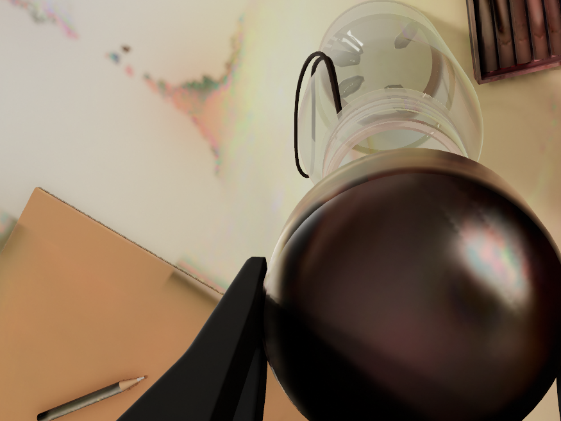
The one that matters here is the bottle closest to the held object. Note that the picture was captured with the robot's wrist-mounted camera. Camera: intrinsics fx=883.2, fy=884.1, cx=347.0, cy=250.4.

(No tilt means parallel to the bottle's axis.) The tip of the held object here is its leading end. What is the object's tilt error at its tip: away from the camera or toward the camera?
The tip is off by 4° away from the camera.
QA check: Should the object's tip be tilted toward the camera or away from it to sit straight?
The tip should be tilted 4° toward the camera.
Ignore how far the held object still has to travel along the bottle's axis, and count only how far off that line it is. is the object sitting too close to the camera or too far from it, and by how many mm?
too close to the camera, 14 mm
